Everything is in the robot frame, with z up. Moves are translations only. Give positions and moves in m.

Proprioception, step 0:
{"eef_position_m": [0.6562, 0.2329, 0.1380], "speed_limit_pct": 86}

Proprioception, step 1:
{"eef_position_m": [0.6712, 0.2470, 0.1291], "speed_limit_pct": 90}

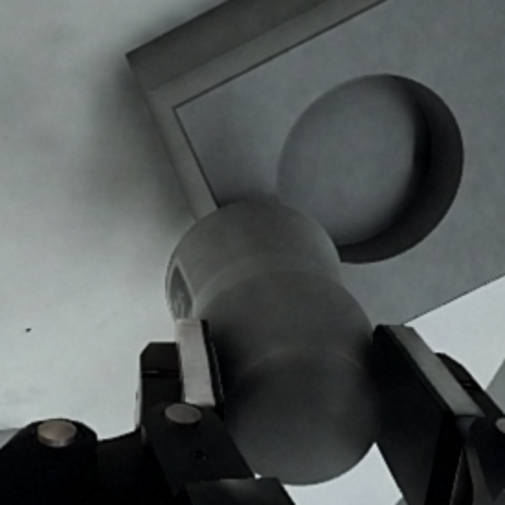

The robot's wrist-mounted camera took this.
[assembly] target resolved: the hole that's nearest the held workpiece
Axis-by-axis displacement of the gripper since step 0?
[0.0150, 0.0141, -0.0089]
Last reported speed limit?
90%
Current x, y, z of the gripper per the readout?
[0.6712, 0.2470, 0.1291]
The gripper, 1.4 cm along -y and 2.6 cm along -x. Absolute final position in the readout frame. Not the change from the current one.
[0.6452, 0.2330, 0.1291]
